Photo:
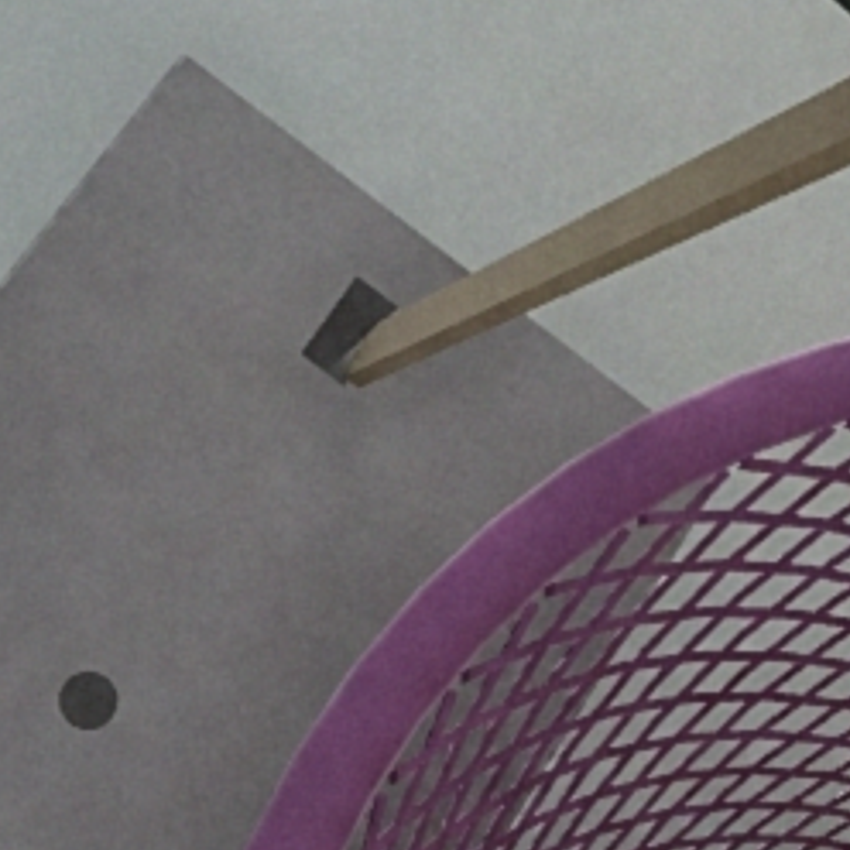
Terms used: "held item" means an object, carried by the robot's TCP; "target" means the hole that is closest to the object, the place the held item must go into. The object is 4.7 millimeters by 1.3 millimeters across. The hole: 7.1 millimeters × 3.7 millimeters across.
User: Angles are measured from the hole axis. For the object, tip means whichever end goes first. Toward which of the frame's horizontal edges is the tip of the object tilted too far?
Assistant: Toward the top edge
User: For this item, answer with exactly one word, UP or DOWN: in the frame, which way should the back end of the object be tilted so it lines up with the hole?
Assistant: UP
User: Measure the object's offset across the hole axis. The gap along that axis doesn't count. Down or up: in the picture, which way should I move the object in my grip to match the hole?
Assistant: up
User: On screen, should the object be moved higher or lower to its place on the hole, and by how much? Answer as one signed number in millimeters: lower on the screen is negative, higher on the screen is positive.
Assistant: +2.5 mm
